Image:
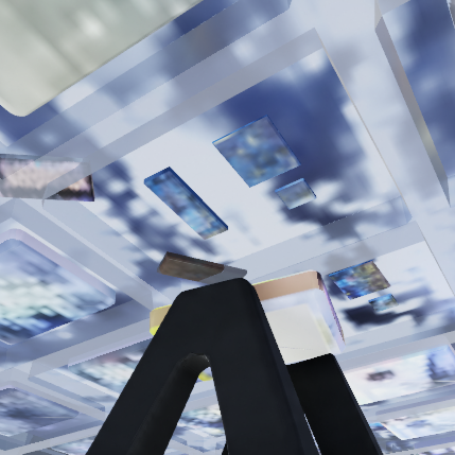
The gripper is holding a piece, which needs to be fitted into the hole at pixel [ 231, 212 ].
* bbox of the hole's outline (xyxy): [35, 46, 415, 306]

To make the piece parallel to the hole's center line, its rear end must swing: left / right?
left

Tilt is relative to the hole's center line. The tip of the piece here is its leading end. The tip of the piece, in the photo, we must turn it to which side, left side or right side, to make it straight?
right

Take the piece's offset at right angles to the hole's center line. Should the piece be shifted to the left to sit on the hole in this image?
Yes

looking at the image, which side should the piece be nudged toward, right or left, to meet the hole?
left
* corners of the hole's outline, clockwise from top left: (35,203), (323,46), (415,221), (179,306)
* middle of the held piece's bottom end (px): (250,320)

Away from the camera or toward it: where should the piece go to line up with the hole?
Toward it

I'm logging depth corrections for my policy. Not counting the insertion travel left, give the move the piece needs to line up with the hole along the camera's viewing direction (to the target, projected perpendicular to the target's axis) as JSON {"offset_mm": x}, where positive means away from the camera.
{"offset_mm": -28.6}
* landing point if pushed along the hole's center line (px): (249,306)

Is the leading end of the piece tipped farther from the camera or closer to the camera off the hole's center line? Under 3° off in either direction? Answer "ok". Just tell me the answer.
ok
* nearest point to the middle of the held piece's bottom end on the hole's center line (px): (232,228)

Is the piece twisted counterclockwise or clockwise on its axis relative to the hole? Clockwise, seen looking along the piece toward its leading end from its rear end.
clockwise

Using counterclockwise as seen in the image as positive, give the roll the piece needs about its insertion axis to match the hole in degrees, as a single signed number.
12
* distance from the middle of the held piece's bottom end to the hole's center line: 28.7 mm
